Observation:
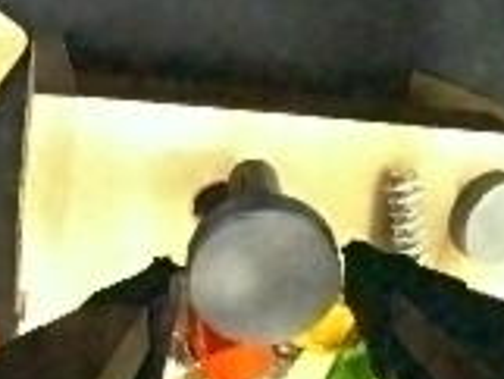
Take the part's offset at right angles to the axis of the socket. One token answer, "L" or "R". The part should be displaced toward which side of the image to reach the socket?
L

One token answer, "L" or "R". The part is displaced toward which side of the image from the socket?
R

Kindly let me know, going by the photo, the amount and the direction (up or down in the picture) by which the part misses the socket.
Up, 12 mm

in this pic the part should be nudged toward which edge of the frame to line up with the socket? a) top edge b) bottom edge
b

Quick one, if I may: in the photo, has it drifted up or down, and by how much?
Up, 12 mm

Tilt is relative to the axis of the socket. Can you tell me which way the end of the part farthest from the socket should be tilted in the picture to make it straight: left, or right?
Right
